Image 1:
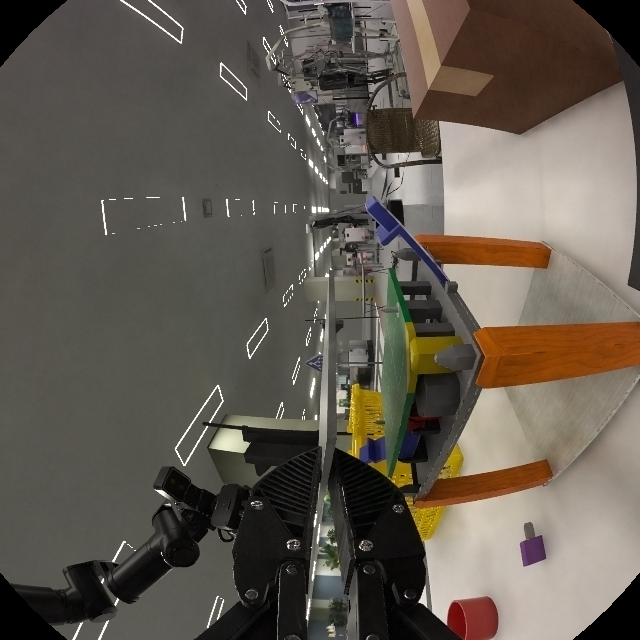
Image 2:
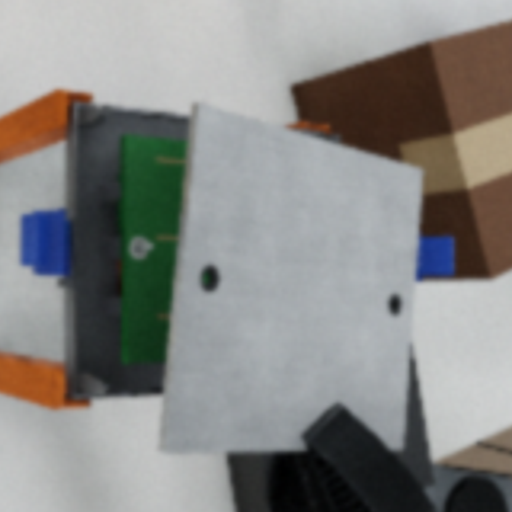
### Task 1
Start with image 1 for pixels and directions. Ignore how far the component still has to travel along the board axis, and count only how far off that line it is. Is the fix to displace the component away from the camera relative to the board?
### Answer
Yes
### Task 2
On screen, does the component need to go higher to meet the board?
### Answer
Yes
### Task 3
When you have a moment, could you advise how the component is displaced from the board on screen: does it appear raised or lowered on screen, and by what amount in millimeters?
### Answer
Lowered, 19.3 mm
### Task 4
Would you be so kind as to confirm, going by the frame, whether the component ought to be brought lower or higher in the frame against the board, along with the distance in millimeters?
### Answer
Higher, 19.3 mm
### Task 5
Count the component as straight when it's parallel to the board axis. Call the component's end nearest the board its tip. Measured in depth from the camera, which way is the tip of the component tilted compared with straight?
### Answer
Away from the camera
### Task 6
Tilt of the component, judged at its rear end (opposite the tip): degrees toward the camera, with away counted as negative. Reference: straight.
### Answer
7°
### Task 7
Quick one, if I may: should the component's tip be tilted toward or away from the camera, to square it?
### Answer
Toward
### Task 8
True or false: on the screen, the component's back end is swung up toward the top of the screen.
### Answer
True
